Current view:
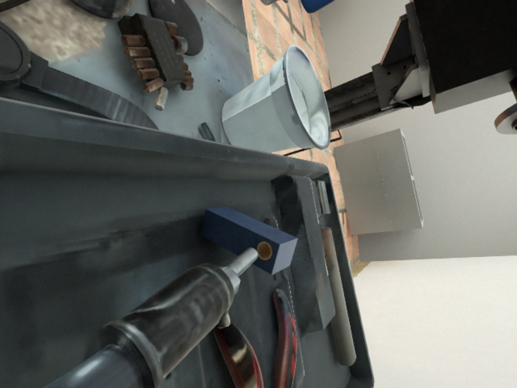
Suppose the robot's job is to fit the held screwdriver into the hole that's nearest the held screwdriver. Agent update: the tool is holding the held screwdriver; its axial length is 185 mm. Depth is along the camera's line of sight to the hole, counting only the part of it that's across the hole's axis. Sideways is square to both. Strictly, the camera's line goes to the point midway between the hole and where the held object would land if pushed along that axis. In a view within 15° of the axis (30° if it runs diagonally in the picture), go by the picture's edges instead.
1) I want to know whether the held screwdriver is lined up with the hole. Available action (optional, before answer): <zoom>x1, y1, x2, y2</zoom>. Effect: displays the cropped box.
<zoom>200, 190, 300, 290</zoom>
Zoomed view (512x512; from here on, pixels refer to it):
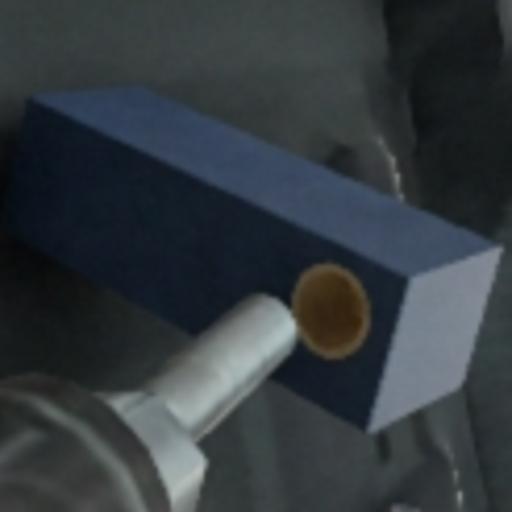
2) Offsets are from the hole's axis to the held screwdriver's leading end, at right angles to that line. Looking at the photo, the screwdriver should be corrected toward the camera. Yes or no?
No
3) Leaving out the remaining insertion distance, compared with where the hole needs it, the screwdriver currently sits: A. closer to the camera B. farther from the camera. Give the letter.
A
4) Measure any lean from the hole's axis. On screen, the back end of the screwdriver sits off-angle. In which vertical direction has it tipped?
Down
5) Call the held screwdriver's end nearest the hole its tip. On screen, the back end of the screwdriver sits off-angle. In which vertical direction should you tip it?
Up
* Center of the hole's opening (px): (329, 310)
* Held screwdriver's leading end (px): (268, 323)
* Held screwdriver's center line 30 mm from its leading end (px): (105, 462)
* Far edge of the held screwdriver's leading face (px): (242, 332)
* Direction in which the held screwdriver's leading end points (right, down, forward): [0.46, -0.22, 0.86]
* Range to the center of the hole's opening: 16.2 cm
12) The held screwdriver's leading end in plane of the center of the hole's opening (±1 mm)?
No
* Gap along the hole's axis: 15 mm
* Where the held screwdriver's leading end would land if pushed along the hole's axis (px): (341, 298)
